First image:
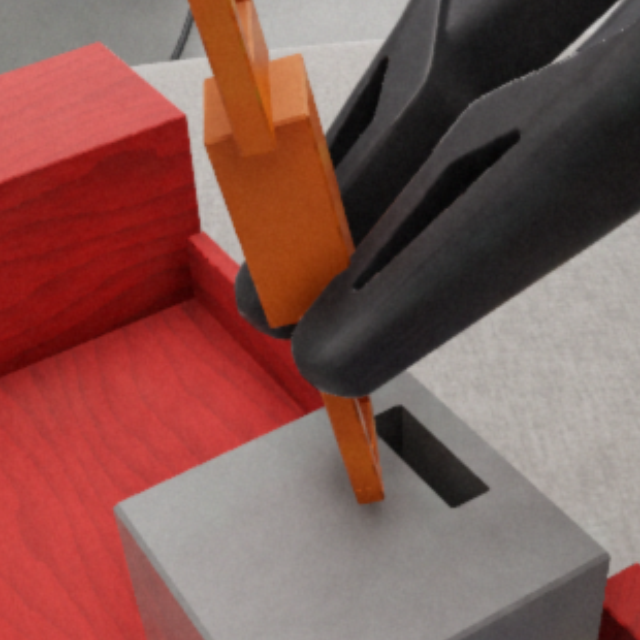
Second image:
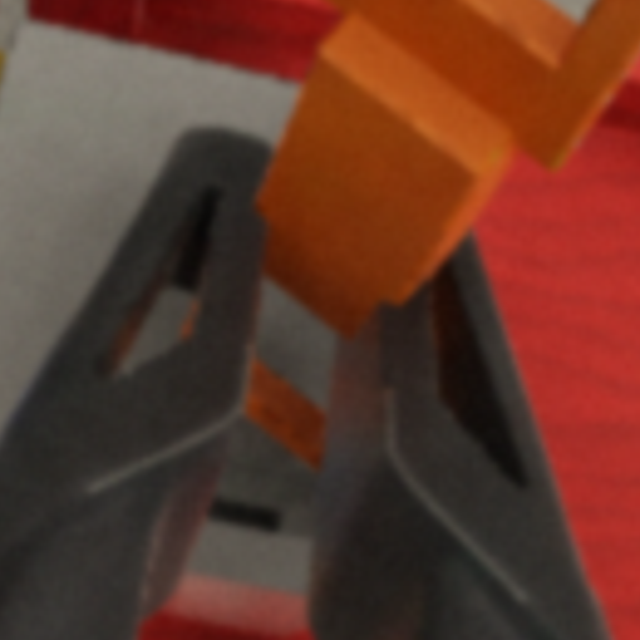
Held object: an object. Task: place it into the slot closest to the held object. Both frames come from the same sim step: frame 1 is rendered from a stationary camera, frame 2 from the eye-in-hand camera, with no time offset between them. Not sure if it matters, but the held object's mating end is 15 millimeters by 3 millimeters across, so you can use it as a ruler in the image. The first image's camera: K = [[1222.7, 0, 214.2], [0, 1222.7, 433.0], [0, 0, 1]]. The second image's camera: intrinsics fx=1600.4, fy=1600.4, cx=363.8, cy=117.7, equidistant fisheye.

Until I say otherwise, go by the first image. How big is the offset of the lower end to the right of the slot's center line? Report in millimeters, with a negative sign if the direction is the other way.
-6.6
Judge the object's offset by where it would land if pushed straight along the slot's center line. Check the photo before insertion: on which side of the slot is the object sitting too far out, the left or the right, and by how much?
The left, 6.6 mm
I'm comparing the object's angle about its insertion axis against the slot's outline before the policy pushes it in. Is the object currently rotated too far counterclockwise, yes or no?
No.
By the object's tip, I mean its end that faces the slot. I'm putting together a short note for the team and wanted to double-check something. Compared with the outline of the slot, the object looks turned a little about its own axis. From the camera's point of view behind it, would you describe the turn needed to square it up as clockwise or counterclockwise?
Counterclockwise
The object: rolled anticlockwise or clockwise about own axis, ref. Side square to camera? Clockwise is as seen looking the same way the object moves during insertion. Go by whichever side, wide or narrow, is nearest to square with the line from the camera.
Clockwise
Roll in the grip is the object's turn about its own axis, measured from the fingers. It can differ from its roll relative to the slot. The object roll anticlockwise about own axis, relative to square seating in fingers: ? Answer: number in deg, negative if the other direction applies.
-28
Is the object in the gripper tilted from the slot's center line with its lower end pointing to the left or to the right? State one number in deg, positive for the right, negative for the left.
10
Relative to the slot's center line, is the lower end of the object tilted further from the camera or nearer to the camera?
Further
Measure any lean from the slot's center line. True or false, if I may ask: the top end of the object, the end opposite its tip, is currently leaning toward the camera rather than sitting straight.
True
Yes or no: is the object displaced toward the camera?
Yes
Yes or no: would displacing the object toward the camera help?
No
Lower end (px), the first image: (365, 452)
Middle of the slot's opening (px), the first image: (425, 454)
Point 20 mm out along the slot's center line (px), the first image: (425, 314)
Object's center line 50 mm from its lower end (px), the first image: (245, 70)
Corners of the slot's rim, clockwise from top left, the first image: (363, 421), (400, 403), (491, 489), (452, 509)
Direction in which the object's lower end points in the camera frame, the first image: [0.29, 0.65, 0.71]
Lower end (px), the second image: (263, 406)
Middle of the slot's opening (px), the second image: (209, 483)
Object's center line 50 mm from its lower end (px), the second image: (465, 24)
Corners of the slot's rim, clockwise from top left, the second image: (102, 425), (329, 473), (317, 540), (88, 493)
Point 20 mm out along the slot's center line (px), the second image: (243, 440)
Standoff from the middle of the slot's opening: 1.7 mm
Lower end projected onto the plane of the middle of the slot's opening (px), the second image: (260, 410)
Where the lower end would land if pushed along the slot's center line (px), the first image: (366, 463)
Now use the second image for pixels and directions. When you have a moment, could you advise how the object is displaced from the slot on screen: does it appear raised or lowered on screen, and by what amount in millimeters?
Raised, 5.7 mm
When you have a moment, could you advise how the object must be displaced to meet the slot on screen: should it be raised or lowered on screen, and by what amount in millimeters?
Lowered, 5.7 mm
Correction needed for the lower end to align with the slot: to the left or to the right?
Left
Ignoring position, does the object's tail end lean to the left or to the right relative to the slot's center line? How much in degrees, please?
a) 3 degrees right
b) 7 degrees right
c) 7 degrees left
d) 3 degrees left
a
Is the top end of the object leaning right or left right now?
Right
